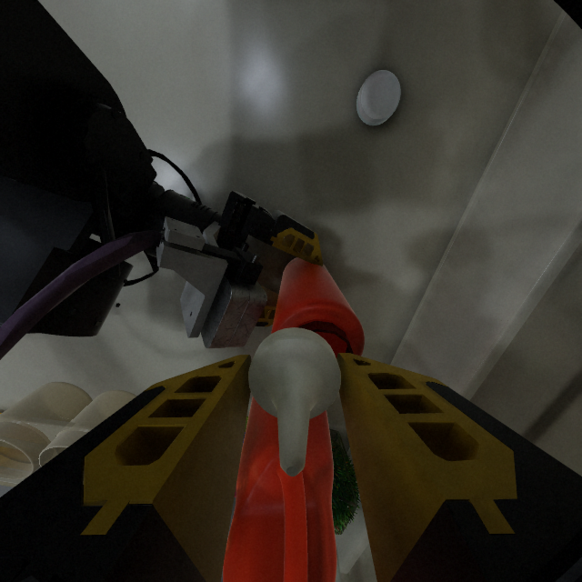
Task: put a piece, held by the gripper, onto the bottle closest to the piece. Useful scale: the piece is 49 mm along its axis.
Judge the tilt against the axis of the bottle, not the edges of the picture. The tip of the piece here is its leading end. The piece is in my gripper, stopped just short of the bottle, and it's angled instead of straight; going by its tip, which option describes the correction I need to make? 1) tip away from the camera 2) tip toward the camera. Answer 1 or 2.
2

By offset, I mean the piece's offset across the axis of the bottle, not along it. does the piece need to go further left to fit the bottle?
no

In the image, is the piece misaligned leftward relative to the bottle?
Yes

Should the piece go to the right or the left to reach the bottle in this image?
The right
